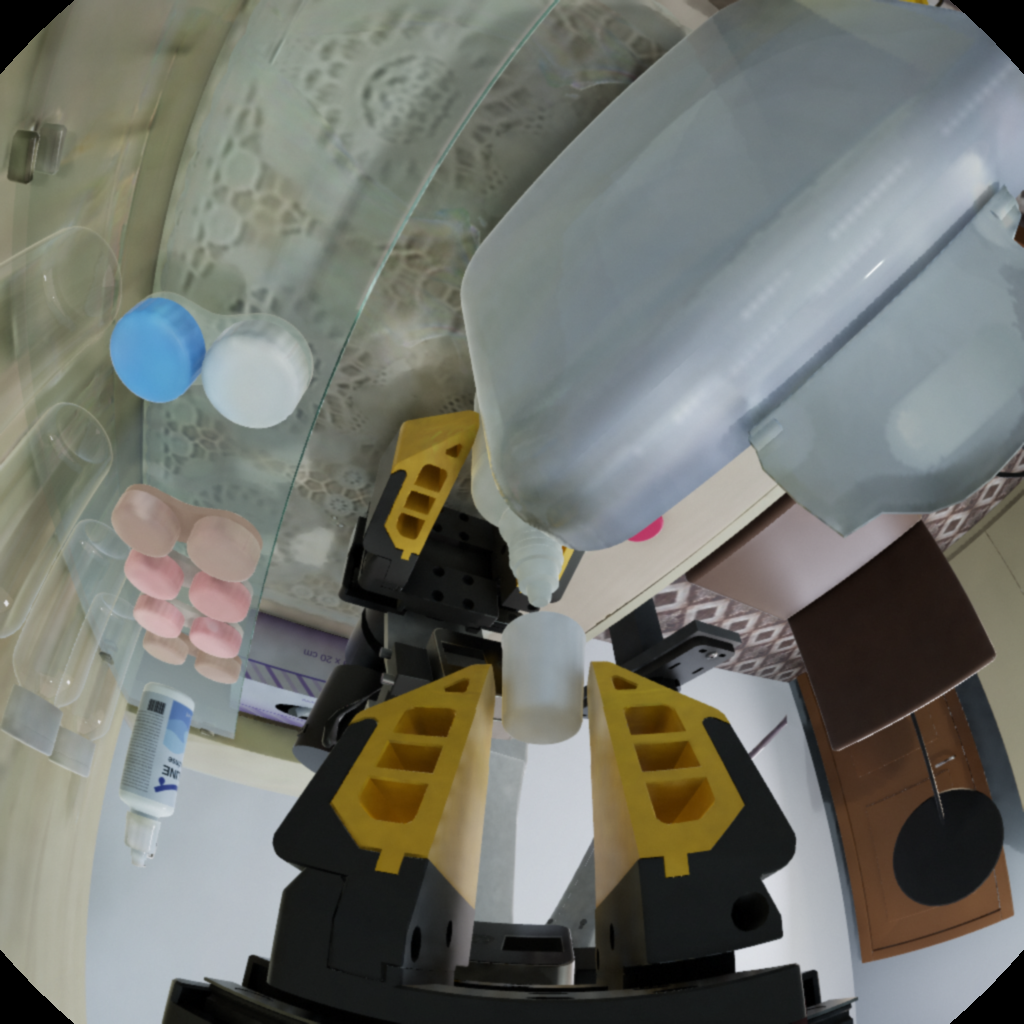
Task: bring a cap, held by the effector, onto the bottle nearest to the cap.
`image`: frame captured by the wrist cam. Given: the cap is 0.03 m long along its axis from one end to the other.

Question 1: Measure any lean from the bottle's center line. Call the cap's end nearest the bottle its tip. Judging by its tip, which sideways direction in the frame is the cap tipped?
Right

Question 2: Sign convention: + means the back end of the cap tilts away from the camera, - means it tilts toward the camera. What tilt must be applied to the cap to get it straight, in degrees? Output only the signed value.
+16

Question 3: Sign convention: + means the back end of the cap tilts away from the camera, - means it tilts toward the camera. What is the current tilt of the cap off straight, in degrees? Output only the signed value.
-16

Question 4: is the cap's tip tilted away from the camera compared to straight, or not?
yes
